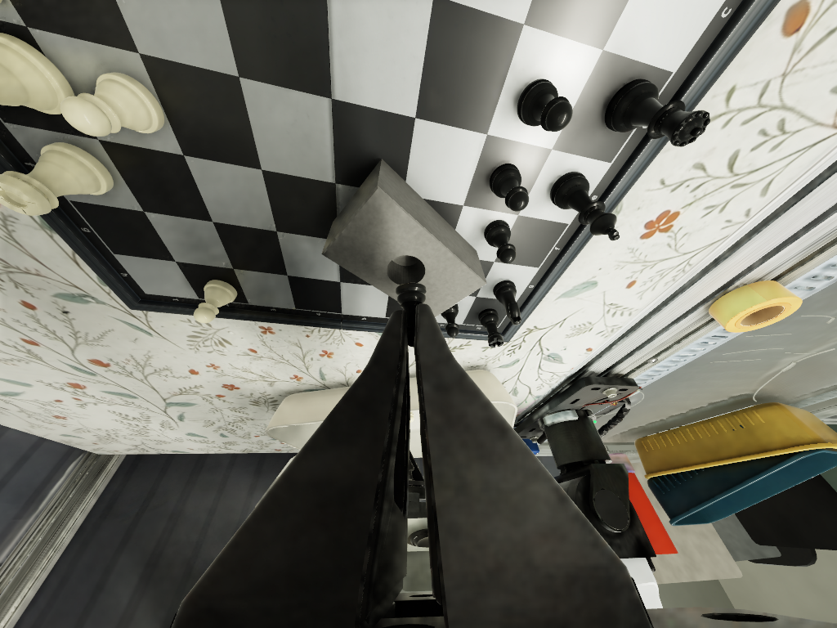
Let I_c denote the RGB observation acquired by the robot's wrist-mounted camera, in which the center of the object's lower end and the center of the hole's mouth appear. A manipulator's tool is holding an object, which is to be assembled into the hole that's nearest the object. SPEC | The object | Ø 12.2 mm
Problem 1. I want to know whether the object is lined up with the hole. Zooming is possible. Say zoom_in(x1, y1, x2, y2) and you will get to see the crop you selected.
zoom_in(350, 210, 510, 370)
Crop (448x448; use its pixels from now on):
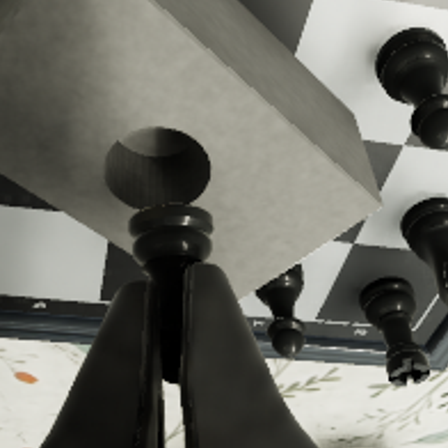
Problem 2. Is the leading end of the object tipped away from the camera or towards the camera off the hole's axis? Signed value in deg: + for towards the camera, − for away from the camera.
26
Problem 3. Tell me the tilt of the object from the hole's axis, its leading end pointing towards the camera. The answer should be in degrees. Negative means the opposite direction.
26
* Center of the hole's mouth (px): (157, 172)
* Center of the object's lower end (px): (170, 218)
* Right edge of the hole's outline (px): (211, 171)
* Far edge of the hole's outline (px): (158, 212)
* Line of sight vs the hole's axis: 39 deg
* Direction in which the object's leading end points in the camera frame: [-0.06, -0.96, 0.26]
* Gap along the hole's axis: 9.9 mm
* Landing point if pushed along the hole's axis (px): (169, 174)
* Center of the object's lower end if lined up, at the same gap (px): (157, 216)
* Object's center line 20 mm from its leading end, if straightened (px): (173, 327)
